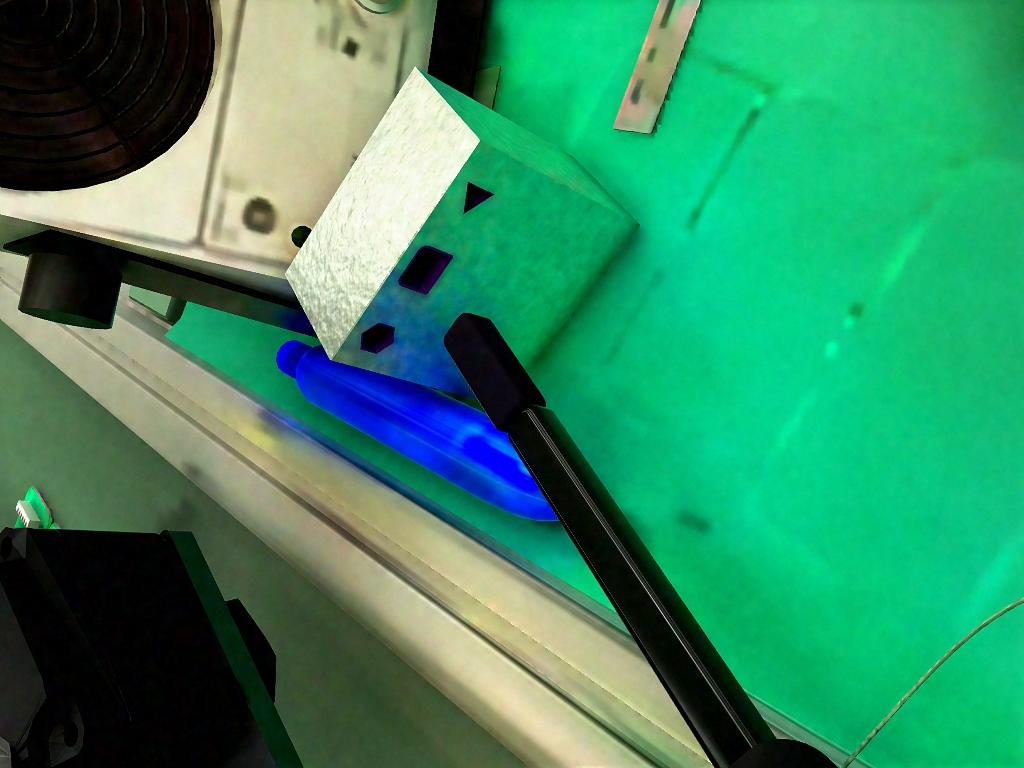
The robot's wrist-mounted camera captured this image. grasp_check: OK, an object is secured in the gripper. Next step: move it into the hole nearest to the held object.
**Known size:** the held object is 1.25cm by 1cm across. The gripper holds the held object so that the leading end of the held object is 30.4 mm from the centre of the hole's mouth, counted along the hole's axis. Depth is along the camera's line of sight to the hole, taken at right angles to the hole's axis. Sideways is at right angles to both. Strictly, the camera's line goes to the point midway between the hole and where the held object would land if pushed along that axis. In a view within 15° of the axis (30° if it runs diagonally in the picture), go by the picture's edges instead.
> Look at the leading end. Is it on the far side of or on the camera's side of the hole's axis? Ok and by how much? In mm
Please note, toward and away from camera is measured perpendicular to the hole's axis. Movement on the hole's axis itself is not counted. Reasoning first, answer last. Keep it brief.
Leading end at (462, 327), hole at (424, 269)
Gap along the axis ≈ 30.4 mm
Pushed straight in, it lands at (420, 266)
Its miss has a component of 5.5 px towards the camera
Scale that way ≈ 2.47 px/mm
Offset = 5.5 / 2.47 = 2.2 mm
Final answer: Camera's side, 2.2 mm
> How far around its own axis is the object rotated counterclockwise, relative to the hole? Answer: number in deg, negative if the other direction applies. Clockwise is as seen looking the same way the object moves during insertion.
2
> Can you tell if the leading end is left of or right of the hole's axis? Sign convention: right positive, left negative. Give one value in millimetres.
-0.4
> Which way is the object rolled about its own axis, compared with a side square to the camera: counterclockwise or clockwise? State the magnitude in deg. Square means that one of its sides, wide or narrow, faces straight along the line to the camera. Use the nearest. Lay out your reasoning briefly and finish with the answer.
Across its leading end, its midline runs from (451, 342) to (474, 311)
Square to the camera, that would run from (445, 338) to (480, 315)
So it's rolled about 30° counterclockwise
Final answer: Counterclockwise, 30 degrees
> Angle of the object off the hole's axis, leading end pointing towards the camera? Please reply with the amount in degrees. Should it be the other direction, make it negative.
2
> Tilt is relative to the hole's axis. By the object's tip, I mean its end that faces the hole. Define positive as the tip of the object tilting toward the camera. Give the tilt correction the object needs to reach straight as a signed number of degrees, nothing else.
-2
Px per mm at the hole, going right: 3.3
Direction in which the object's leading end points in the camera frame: [-0.44, -0.67, 0.59]
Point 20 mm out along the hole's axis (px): (451, 309)
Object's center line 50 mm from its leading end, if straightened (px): (546, 448)
